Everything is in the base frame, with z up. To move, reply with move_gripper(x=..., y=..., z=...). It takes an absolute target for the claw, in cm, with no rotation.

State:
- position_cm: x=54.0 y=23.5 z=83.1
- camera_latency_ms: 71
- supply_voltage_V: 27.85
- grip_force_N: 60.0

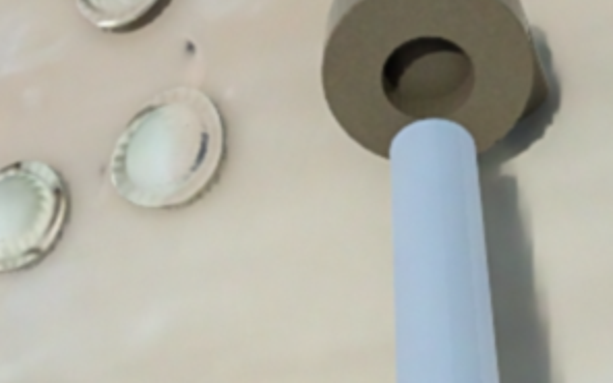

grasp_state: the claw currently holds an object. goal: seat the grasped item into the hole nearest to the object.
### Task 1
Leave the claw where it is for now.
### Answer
move_gripper(x=54.0, y=23.5, z=83.1)
